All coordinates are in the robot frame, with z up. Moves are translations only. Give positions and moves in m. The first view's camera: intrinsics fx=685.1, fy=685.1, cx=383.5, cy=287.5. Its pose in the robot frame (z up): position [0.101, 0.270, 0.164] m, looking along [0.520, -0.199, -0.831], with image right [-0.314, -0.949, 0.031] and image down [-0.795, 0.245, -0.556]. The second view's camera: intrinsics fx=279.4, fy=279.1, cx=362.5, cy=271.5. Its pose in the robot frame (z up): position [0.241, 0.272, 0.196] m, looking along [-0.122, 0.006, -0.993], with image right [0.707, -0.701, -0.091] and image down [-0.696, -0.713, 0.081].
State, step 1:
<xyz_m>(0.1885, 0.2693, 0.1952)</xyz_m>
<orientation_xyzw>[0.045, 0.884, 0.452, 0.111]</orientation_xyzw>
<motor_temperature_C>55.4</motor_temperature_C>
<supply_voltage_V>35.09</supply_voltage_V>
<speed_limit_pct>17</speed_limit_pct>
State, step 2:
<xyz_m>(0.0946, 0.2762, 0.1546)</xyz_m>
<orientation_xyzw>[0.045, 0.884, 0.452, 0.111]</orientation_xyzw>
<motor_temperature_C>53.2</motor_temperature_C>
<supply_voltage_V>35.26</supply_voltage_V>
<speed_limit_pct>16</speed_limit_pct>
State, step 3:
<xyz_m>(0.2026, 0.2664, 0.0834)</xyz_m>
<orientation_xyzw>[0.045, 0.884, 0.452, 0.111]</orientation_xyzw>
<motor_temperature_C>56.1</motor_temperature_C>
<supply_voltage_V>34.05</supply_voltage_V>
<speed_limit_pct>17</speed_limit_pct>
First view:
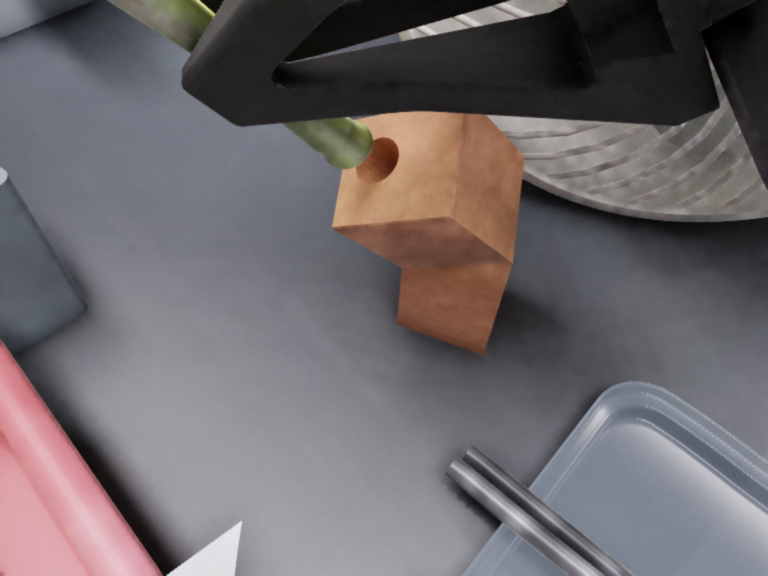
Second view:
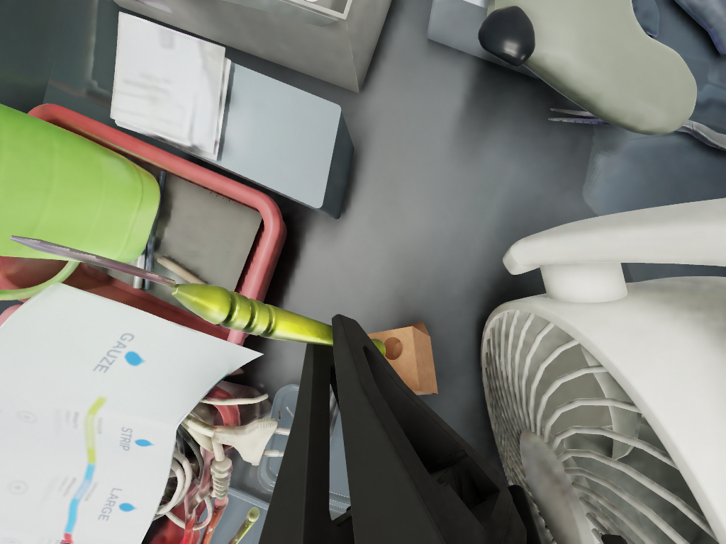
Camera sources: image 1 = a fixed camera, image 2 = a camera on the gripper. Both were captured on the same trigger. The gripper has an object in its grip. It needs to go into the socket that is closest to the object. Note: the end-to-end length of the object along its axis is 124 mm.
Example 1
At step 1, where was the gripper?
(0.1885, 0.2693, 0.1952)
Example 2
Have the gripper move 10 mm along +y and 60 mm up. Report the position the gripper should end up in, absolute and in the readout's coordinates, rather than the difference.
(0.2026, 0.2764, 0.1434)
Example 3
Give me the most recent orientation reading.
[0.045, 0.884, 0.452, 0.111]
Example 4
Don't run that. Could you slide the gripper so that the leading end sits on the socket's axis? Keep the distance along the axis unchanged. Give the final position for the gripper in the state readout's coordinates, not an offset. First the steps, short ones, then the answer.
Now at (0.2026, 0.2664, 0.0834)
Move by (0.0042, 0.0006, -0.0005)
x: 0.2026 + 0.0042 = 0.2068
y: 0.2664 + 0.0006 = 0.2670
z: 0.0834 - 0.0005 = 0.0829
Answer: (0.2068, 0.2670, 0.0829)
